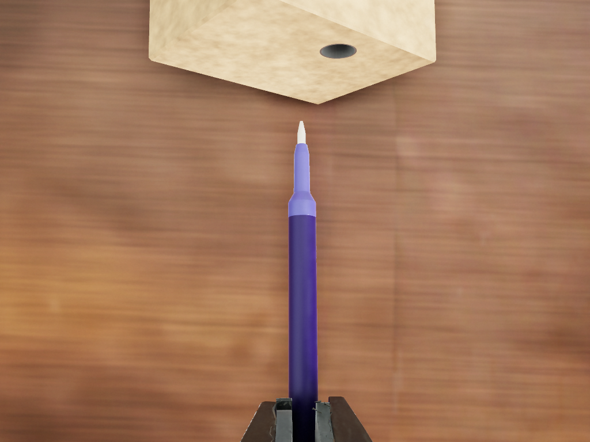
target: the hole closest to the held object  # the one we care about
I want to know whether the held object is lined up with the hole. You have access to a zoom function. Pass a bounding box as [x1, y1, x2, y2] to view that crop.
[70, 0, 380, 310]
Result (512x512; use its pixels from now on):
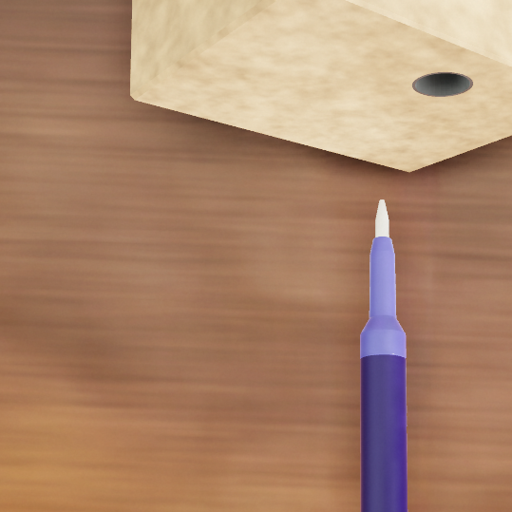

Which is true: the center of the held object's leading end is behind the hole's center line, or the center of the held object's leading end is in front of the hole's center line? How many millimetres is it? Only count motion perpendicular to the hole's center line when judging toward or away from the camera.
6.2 mm in front

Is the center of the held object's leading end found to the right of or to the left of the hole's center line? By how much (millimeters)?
7.8 mm left

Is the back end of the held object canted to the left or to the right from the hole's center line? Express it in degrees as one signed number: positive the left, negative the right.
0

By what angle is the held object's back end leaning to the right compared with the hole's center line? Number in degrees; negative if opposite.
0

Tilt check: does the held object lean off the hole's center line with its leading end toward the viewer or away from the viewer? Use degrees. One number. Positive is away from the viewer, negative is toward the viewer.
+7
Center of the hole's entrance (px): [442, 84]
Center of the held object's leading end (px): [382, 200]
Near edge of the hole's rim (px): [443, 73]
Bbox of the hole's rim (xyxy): [415, 73, 470, 95]
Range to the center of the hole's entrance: 12.3 cm
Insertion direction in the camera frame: [0.00, -1.00, 0.10]
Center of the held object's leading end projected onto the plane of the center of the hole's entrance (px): [381, 65]
